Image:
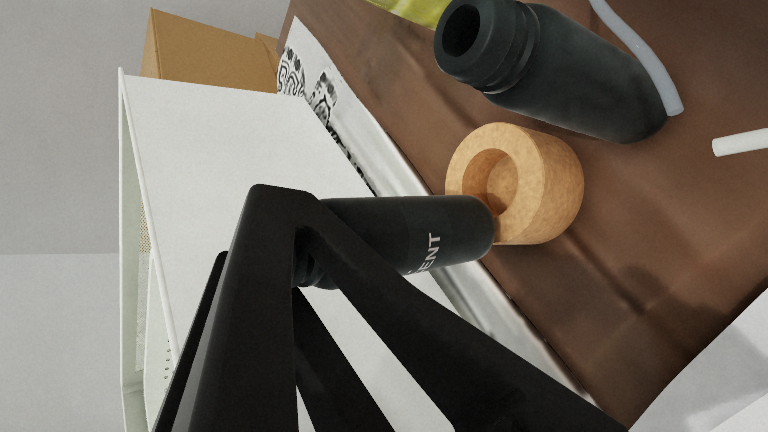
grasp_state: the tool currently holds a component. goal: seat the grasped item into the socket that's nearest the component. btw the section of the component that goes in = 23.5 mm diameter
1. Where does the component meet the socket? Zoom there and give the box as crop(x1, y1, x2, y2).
crop(320, 120, 590, 390)
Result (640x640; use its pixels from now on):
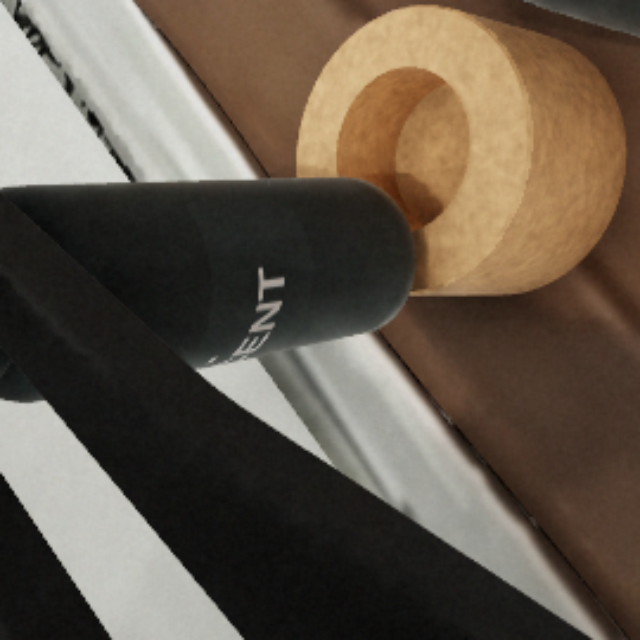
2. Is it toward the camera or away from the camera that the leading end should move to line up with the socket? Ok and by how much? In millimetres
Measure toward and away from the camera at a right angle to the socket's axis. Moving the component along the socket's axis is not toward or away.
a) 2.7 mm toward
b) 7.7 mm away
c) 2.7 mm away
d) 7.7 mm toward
a
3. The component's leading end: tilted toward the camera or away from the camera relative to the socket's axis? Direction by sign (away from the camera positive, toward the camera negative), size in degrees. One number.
6
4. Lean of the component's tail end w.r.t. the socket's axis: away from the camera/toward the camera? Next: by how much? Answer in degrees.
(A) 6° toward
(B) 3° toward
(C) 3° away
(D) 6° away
A
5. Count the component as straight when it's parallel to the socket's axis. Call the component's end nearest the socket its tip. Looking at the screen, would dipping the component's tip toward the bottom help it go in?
Yes
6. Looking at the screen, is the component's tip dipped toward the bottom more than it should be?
No
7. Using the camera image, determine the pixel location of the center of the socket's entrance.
(398, 150)
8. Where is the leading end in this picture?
(353, 255)
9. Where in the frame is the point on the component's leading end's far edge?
(292, 247)
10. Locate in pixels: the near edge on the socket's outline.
(470, 152)
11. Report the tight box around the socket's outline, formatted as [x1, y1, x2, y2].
[336, 67, 469, 233]
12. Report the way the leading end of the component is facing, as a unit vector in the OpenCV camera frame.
[0.73, -0.05, 0.68]
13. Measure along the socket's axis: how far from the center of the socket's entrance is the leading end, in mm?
5.0 mm
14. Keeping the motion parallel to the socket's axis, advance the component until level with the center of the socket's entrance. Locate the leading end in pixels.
(374, 255)
